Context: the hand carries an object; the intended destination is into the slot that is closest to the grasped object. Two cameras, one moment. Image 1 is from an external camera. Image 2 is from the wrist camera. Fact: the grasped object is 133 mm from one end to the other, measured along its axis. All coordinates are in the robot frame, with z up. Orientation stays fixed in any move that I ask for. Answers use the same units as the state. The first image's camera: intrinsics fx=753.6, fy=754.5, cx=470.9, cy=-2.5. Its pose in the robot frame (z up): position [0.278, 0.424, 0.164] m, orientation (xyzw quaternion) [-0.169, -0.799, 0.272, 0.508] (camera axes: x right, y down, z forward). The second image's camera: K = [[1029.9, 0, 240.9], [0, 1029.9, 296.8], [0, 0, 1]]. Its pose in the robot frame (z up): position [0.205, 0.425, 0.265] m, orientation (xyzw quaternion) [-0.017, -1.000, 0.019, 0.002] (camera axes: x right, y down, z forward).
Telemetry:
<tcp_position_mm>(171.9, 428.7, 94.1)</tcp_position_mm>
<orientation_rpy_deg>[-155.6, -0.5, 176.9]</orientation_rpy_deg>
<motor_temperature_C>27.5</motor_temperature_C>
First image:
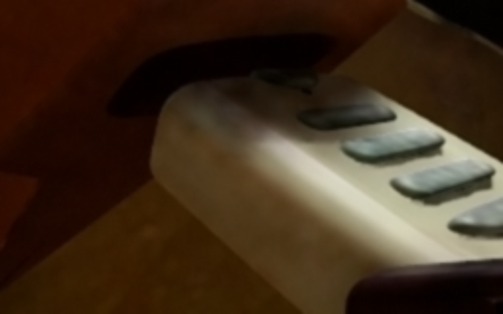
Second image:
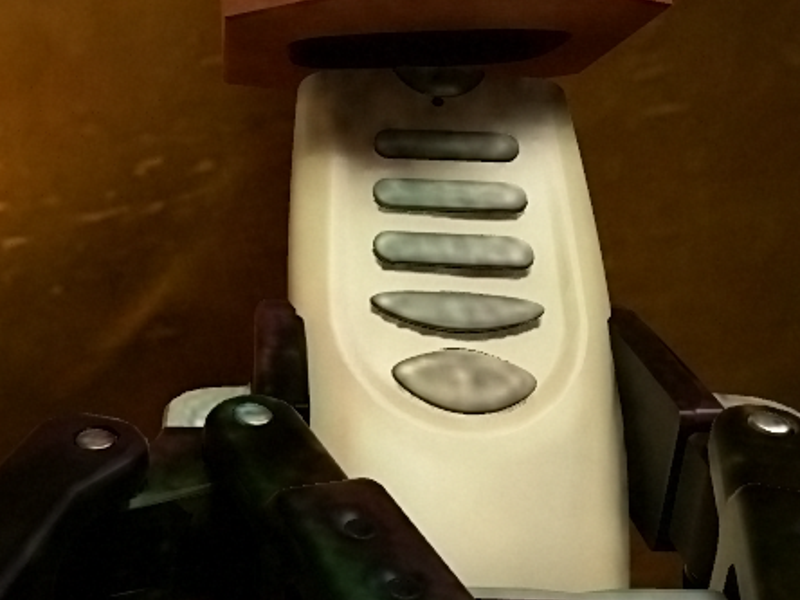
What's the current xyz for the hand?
(171.9, 428.7, 94.1)
